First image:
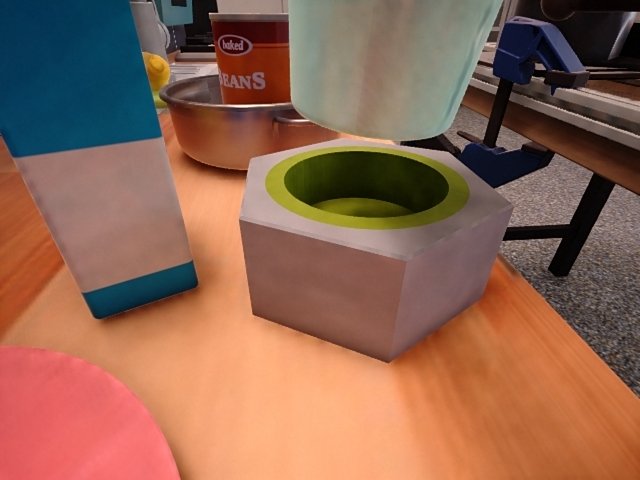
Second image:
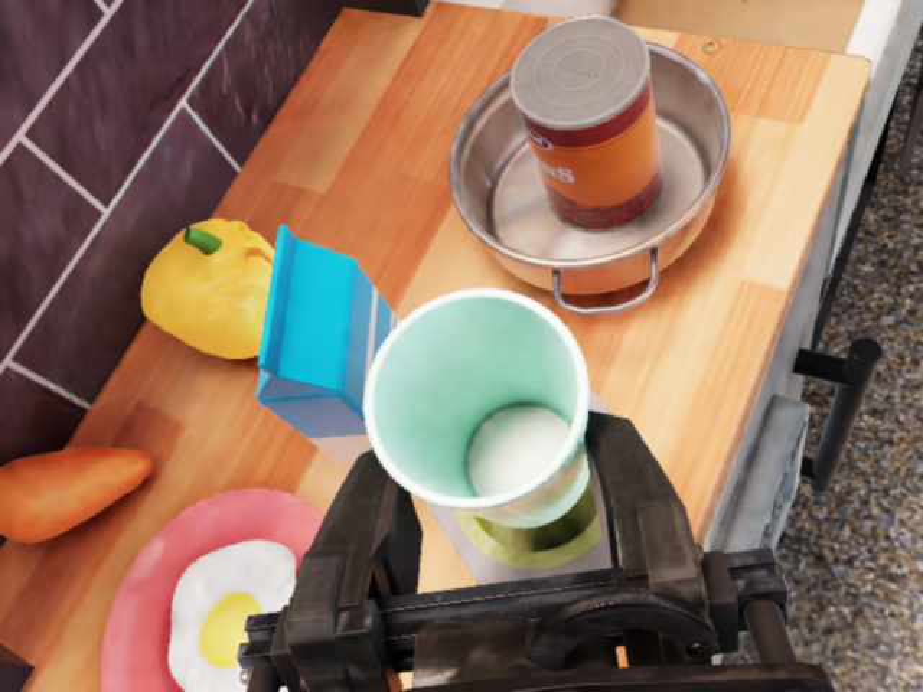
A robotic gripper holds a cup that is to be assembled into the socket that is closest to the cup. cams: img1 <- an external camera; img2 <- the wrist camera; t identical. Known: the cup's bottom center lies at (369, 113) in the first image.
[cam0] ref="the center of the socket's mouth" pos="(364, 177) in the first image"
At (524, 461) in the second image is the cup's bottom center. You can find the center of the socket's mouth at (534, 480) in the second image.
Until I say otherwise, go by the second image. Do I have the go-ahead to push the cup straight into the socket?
Not yet. Tilt the cup's top 3° left and 6° toward the top of the picture, pivoting on its bottom. Then slide it straight in.
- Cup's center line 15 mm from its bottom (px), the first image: (382, 41)
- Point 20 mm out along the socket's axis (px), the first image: (371, 95)
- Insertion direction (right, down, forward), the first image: [0.00, 0.83, 0.55]
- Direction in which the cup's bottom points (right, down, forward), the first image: [-0.10, 0.80, 0.60]
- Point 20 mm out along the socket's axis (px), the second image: (519, 459)
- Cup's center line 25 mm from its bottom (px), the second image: (508, 440)
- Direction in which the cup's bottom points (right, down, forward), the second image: [0.23, 0.34, 0.91]
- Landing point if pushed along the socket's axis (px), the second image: (535, 478)
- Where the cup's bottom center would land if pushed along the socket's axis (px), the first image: (364, 176)
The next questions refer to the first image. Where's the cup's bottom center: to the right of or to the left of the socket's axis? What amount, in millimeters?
0.1 mm left
